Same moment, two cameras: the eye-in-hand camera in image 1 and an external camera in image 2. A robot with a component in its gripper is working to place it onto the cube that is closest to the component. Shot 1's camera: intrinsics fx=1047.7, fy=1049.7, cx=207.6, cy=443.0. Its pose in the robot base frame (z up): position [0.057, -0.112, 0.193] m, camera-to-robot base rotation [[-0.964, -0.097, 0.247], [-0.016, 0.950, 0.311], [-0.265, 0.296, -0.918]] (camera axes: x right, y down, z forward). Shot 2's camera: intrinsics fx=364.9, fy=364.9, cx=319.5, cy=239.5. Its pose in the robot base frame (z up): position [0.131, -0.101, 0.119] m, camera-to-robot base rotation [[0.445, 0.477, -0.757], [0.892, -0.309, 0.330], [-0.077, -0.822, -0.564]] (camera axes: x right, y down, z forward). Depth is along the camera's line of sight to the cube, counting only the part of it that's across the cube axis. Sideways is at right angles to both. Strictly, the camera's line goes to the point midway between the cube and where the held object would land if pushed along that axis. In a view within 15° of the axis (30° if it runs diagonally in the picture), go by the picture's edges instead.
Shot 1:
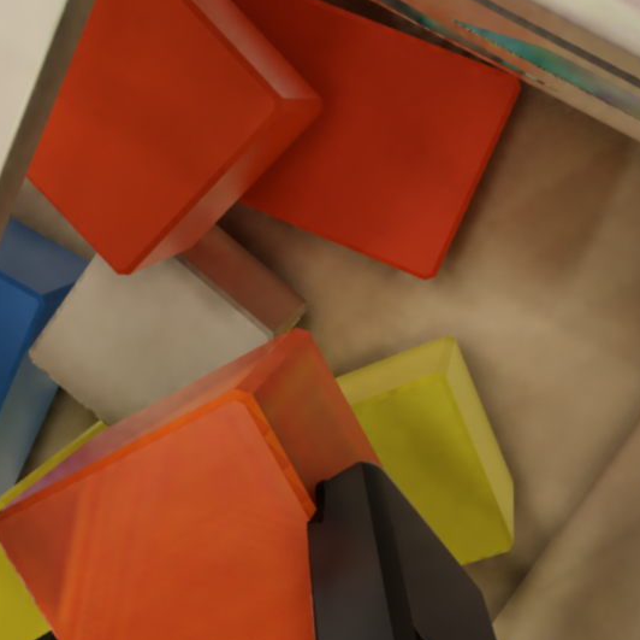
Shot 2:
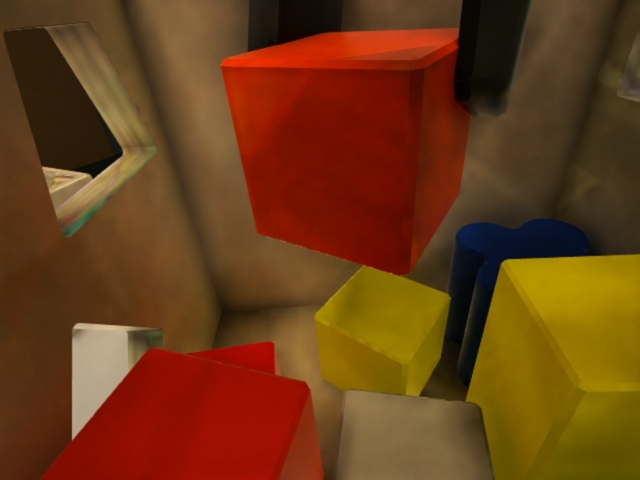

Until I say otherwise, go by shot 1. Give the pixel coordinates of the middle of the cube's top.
(386, 494)

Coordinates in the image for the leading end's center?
(256, 490)

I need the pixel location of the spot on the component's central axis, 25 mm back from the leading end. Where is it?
(196, 582)

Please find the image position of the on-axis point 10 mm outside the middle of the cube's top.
(378, 518)

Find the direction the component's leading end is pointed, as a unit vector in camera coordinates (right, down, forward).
[0.26, -0.29, 0.92]

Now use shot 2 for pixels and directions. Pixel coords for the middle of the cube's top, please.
(382, 304)

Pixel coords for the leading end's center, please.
(361, 214)

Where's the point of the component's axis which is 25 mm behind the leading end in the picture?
(357, 67)

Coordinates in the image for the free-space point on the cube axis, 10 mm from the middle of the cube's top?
(383, 277)

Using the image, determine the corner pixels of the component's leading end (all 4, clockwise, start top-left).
(253, 235), (333, 172), (460, 194), (406, 282)

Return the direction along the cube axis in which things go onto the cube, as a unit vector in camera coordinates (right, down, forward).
[0.08, 0.82, 0.56]

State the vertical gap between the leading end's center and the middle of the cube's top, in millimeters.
39.6 mm

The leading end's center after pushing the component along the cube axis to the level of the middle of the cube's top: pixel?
(363, 352)

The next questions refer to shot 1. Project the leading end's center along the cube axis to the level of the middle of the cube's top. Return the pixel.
(316, 399)

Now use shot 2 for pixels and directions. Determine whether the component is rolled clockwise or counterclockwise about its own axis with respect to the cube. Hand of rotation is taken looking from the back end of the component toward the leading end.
counterclockwise

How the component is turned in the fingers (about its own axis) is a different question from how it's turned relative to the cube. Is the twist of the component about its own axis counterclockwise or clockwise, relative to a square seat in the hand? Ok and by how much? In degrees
clockwise, 3.6°

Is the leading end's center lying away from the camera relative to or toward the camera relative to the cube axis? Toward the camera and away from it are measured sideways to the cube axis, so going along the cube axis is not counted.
toward

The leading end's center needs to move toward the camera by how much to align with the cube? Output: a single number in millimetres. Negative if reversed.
-16.8
